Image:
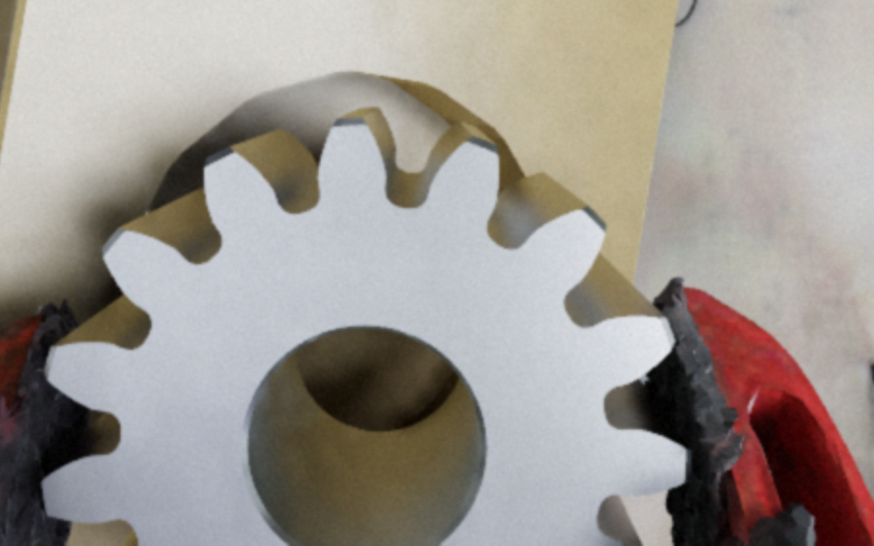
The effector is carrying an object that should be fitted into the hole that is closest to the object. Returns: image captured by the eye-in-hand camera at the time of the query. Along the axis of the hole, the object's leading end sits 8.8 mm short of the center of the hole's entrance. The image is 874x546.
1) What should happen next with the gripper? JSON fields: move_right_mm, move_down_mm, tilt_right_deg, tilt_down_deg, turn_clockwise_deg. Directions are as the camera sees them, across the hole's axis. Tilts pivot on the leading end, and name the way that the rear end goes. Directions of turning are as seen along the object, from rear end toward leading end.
{"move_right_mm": 0.4, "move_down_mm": -2.1, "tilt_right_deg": 22, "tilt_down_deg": 3, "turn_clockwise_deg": 0}
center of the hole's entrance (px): (353, 297)
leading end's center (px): (380, 345)
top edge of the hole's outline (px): (352, 70)
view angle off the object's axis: 14.8 degrees
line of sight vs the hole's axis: 23.7 degrees
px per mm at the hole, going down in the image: 10.1
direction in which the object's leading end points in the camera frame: [-0.01, 0.00, 1.00]
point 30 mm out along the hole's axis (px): (488, 402)
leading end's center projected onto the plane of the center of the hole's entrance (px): (349, 319)
